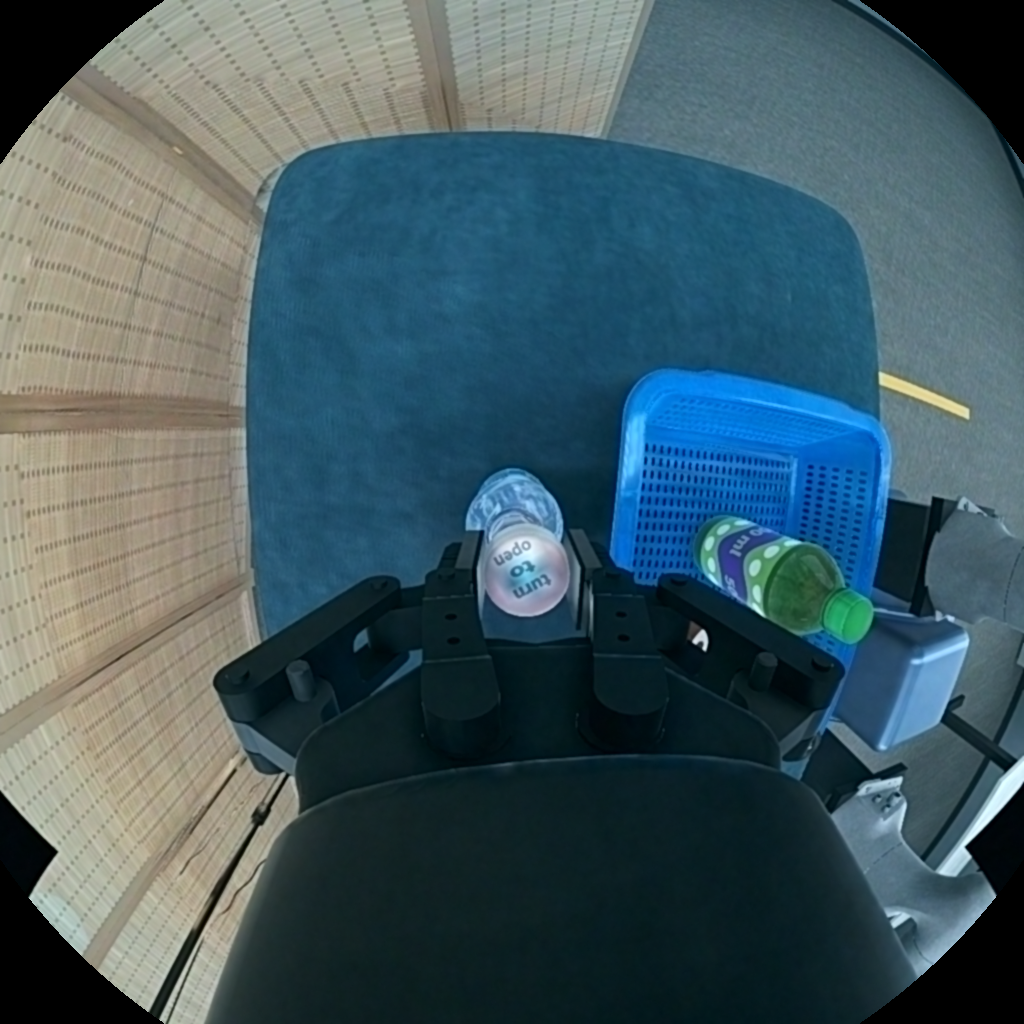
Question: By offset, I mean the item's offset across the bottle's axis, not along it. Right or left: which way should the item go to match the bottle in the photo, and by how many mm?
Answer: Left, 2.2 mm

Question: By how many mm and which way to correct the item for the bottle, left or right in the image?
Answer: 2.2 mm left

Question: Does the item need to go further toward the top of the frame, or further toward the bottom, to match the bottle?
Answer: Further toward the bottom

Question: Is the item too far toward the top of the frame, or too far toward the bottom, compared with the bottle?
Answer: Too far toward the top
